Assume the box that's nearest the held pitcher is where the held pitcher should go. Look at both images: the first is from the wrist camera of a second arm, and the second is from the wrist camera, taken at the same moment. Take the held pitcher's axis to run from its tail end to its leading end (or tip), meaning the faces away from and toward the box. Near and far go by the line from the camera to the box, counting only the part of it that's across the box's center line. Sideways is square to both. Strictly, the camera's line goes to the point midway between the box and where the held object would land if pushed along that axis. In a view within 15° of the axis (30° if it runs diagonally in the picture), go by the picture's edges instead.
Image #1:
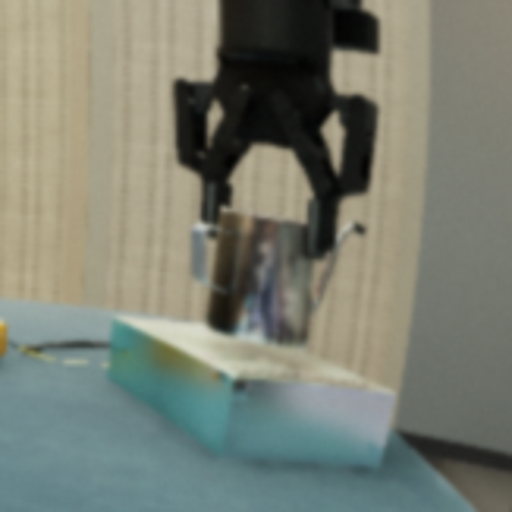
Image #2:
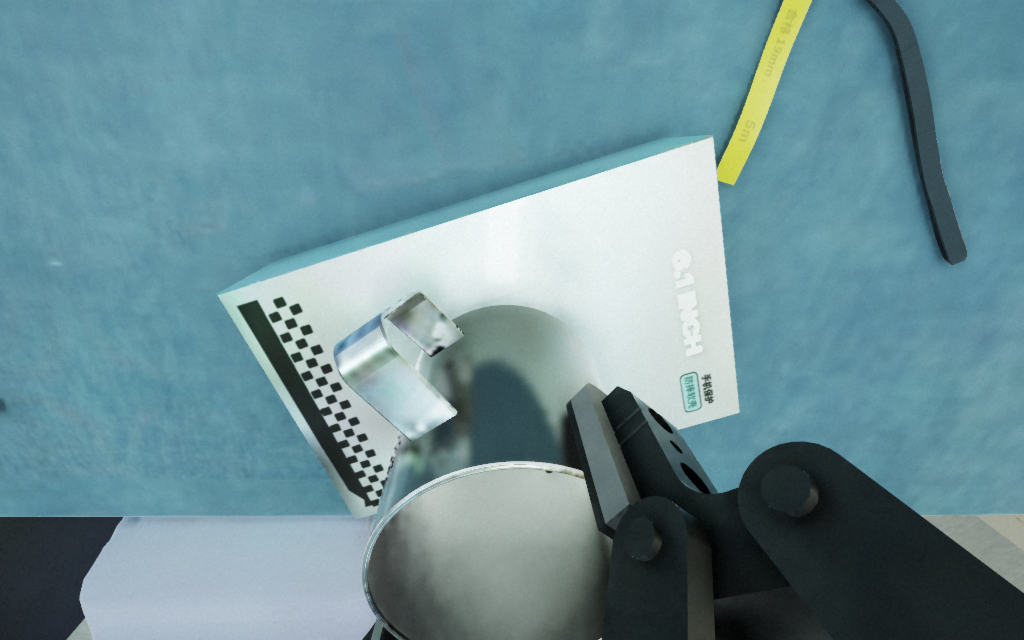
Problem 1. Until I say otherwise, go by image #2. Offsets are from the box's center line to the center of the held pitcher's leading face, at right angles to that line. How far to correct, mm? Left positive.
-0.7 mm

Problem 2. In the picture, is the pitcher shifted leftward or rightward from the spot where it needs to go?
It's shifted leftward.

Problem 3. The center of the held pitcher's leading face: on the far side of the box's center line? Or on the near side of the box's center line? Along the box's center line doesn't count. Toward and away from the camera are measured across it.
Far side

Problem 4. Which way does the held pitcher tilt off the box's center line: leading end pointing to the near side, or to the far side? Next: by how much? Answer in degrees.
0°

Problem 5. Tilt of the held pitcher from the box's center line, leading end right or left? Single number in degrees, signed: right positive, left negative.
1

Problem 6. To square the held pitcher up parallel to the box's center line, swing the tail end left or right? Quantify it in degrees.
Right, 1°
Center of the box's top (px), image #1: (244, 348)
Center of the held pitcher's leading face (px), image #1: (256, 335)
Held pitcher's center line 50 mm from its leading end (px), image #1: (264, 259)
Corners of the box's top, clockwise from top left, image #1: (112, 316), (251, 328), (397, 393), (234, 376)
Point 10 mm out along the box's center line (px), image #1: (246, 333)
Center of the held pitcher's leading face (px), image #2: (505, 387)
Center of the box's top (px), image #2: (504, 359)
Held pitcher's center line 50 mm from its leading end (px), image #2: (510, 482)
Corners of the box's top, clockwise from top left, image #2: (213, 294), (714, 133), (742, 413), (354, 521)
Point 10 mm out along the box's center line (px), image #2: (505, 372)
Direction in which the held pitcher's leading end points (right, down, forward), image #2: [-0.04, -0.39, 0.92]
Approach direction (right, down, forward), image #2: [-0.06, -0.38, 0.92]
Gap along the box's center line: 9.9 mm
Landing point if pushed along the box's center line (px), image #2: (504, 374)
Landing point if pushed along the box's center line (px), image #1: (254, 350)

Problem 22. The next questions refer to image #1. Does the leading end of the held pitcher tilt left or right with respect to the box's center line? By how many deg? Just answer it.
Left, 1°

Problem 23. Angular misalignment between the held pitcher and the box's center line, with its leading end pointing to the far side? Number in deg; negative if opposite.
1
